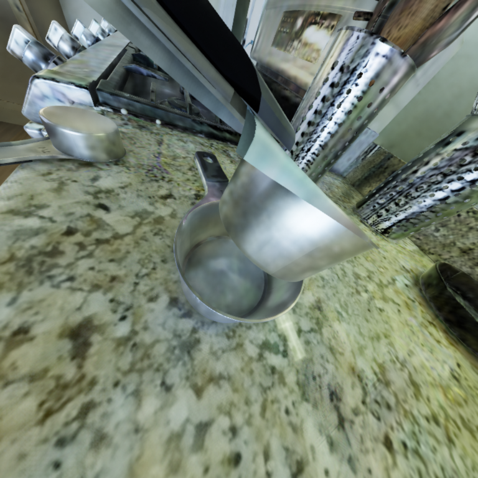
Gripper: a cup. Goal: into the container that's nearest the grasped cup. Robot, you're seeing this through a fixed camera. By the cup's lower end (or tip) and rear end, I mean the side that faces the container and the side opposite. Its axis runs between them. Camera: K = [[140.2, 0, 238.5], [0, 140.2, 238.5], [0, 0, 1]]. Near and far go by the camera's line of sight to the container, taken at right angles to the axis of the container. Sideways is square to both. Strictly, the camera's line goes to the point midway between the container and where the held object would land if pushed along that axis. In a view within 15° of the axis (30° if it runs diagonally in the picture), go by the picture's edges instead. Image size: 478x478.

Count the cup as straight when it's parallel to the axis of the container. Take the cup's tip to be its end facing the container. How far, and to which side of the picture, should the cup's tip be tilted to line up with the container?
8° to the right
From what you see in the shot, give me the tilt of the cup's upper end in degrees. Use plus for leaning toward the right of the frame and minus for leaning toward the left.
8°
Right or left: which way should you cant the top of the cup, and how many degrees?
Left, 8 degrees
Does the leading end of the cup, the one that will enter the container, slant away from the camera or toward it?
toward
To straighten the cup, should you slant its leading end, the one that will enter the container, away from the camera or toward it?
away
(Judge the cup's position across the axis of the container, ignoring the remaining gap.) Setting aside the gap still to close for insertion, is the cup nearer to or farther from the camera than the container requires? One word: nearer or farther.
farther
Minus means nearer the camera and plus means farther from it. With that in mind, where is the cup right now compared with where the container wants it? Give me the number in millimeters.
+5 mm
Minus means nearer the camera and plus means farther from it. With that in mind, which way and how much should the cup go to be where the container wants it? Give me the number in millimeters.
-5 mm
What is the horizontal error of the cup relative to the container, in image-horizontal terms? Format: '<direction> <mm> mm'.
right 4 mm
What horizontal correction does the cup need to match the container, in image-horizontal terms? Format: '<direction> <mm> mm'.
left 4 mm
